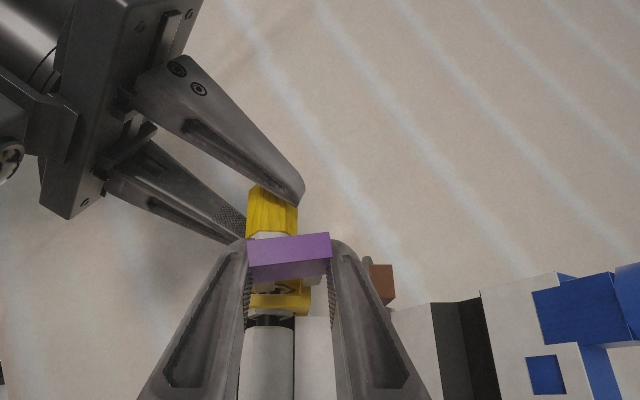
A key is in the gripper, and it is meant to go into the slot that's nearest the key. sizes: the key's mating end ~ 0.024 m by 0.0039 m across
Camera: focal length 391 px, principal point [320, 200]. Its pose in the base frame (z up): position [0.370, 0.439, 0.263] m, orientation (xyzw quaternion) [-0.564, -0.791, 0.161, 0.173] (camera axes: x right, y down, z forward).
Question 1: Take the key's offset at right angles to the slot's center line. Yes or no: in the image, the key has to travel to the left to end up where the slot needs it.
Yes
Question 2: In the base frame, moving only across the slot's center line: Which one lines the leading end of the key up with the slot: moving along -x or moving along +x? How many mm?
2.4 mm +x
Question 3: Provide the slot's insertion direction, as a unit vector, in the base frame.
[0.00, 0.00, -1.00]
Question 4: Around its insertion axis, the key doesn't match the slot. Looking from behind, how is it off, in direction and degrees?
Counter-clockwise by 8°
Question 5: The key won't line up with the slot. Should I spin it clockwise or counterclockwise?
Spin it 8° clockwise.
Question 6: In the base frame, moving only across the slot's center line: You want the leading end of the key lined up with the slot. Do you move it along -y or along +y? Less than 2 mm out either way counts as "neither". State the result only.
-y
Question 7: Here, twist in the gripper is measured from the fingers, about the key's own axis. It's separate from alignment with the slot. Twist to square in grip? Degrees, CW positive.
+9°
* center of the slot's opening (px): [268, 286]
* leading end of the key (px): [287, 286]
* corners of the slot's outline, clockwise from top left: [236, 278], [301, 278], [301, 295], [234, 295]
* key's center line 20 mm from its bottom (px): [288, 271]
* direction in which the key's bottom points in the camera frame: [-0.09, 0.44, 0.89]
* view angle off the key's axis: 14 deg
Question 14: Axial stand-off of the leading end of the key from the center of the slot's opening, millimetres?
Can't tell exactly from nearly end-on: about 0 to 6 mm. A look from the side would help.
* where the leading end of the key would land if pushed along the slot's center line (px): [286, 286]
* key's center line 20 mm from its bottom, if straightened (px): [288, 270]
